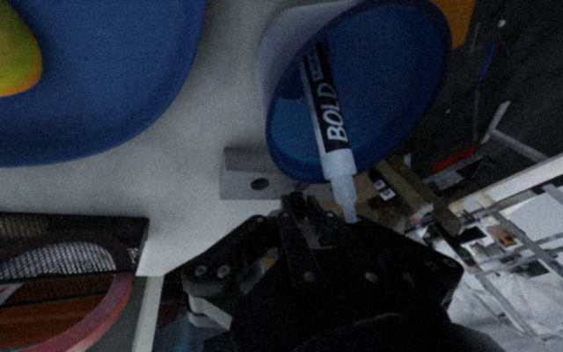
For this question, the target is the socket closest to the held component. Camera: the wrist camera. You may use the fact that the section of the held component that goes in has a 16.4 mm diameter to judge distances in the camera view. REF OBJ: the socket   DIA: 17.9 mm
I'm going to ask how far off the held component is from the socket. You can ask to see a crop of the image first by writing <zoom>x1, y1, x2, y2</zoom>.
<zoom>250, 150, 350, 250</zoom>
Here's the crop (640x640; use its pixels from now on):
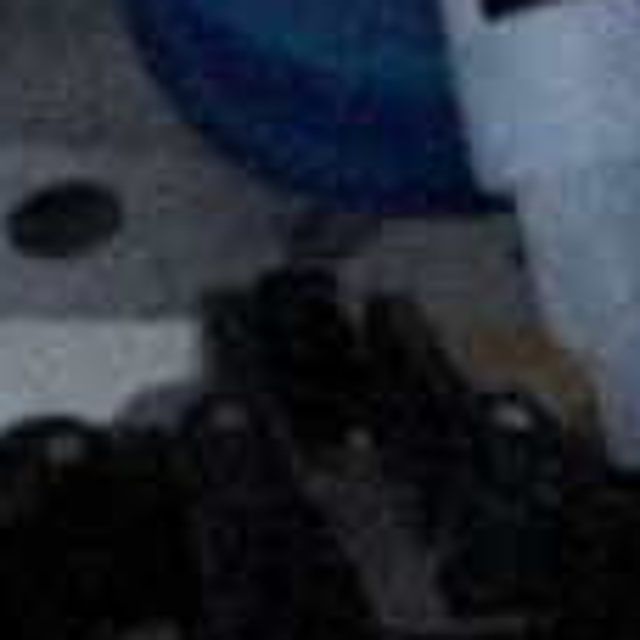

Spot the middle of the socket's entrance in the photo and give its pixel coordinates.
[335, 233]

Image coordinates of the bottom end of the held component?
[294, 289]

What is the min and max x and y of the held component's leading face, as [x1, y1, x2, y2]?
[247, 265, 341, 312]

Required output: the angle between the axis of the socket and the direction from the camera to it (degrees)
56

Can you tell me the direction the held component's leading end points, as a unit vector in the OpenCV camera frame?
[-0.04, -0.81, 0.59]

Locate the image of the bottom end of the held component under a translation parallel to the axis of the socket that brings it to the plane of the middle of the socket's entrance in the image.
[273, 235]

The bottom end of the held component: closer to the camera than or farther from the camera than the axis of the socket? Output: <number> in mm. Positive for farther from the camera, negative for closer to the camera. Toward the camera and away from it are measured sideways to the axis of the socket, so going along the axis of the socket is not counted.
-6

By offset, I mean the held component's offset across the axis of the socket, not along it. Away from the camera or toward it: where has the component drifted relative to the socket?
Toward it

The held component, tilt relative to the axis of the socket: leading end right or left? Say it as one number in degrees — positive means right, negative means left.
13

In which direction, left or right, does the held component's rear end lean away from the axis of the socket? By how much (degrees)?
13° left
